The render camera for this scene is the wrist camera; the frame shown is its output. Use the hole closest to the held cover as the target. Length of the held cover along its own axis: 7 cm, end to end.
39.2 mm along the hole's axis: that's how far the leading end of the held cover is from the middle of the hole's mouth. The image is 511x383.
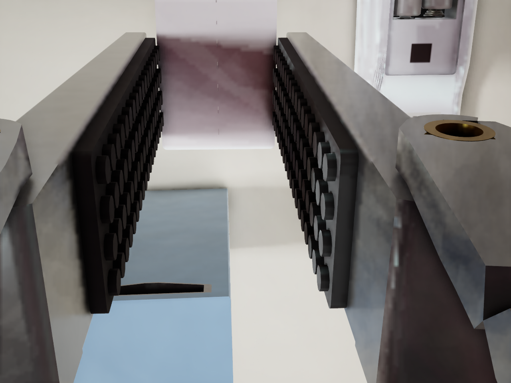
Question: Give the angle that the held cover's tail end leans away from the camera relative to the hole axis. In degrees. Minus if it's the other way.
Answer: -1

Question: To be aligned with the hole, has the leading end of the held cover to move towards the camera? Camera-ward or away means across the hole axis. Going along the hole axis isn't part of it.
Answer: No

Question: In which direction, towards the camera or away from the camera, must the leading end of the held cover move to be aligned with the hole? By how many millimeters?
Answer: Away, 10.4 mm

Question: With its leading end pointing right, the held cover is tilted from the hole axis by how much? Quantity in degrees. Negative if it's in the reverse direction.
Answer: -1

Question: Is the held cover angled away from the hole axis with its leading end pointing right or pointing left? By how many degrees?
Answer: Left, 1°

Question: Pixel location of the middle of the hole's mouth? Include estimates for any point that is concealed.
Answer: [150, 288]

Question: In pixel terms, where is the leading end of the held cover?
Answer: [218, 148]

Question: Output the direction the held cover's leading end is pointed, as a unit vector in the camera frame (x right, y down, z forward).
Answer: [0.00, 0.95, 0.33]

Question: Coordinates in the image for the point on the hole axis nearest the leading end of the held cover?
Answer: [138, 141]

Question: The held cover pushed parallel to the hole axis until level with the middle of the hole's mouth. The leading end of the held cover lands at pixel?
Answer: [224, 301]

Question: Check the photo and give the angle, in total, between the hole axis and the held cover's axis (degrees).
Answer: 1°
